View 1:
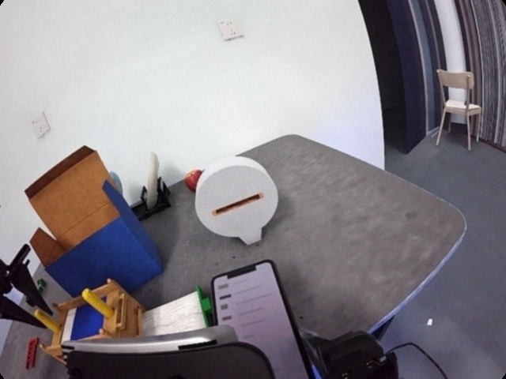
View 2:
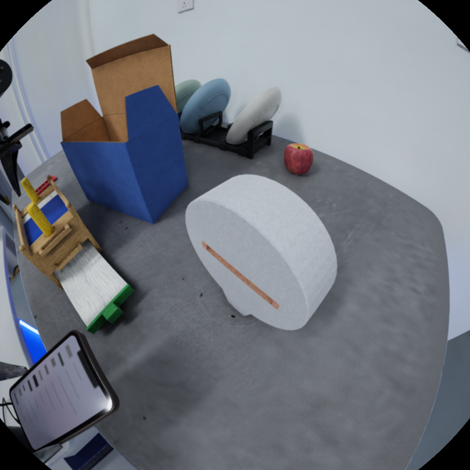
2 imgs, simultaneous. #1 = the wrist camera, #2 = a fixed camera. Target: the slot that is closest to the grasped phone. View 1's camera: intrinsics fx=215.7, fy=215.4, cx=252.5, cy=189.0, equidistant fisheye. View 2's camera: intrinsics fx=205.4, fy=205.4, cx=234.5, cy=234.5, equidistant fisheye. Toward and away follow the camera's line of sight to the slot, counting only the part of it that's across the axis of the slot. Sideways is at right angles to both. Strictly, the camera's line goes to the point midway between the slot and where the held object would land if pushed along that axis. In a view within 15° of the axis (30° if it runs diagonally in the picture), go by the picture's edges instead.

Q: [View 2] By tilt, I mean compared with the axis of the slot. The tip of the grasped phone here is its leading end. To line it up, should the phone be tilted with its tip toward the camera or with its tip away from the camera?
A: Tilt it 5° with its tip away from the camera.
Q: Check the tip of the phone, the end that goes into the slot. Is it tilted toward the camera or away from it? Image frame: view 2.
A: Toward the camera
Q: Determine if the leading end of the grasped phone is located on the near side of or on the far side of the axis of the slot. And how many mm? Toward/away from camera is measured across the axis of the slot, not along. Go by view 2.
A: far side, 2.1 mm
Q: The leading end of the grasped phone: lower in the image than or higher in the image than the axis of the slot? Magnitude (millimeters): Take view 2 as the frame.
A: higher, 15.1 mm
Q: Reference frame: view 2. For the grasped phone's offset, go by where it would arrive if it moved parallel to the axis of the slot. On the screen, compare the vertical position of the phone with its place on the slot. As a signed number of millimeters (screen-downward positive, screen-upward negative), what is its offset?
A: -15.1 mm
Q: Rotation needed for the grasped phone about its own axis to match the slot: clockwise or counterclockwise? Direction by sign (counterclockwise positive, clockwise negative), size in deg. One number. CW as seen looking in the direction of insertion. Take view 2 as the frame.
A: 0
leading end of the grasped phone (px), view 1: (241, 268)
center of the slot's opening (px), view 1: (237, 204)
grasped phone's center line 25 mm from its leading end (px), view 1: (245, 286)
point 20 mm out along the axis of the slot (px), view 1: (239, 210)
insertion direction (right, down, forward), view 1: [-0.19, -0.45, 0.87]
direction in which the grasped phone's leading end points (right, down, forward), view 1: [-0.19, -0.53, 0.82]
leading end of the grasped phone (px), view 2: (96, 364)
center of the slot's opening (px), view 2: (236, 273)
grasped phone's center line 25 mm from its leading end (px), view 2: (79, 377)
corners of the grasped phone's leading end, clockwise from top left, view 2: (78, 329), (84, 332), (121, 400), (115, 400)
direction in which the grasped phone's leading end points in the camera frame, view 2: [0.71, -0.59, 0.38]
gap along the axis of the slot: 144.9 mm
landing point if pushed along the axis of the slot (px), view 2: (225, 261)
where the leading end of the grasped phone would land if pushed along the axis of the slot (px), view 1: (228, 205)
